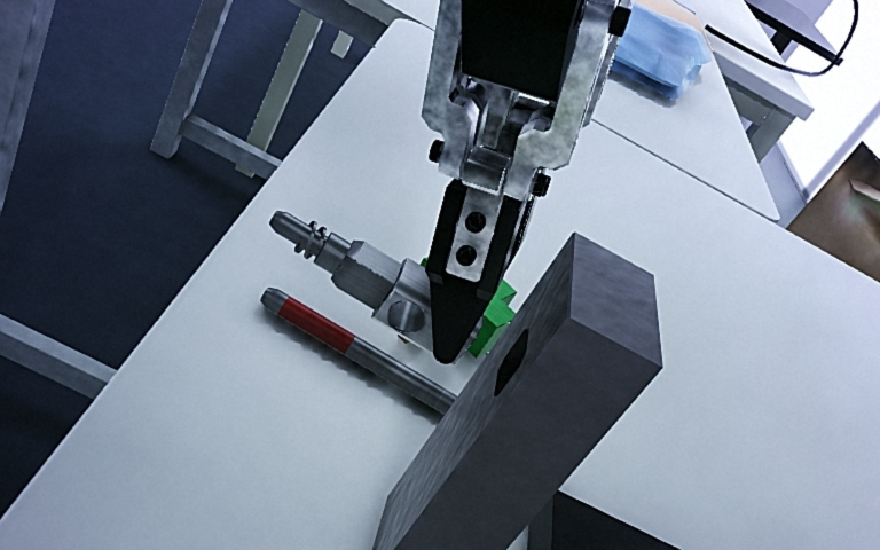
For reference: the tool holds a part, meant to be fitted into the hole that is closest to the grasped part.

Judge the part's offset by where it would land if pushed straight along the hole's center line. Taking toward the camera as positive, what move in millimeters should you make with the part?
14 mm
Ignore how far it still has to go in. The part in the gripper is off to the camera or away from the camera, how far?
Away from the camera, 14 mm.
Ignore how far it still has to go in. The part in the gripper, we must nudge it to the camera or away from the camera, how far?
To the camera, 14 mm.
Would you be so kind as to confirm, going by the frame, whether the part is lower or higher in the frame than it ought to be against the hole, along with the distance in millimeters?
Higher, 1 mm
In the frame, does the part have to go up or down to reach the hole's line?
It has to go down in the frame.
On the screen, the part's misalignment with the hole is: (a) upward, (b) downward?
(a) upward
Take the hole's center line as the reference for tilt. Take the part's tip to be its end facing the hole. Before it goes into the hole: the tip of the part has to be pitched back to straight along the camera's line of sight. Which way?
Toward the lens
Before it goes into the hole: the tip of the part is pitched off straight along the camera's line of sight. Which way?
Away from the lens
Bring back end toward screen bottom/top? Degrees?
Toward screen bottom, 3°
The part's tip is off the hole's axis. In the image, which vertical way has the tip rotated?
Down
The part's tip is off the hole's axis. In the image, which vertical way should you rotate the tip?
Up
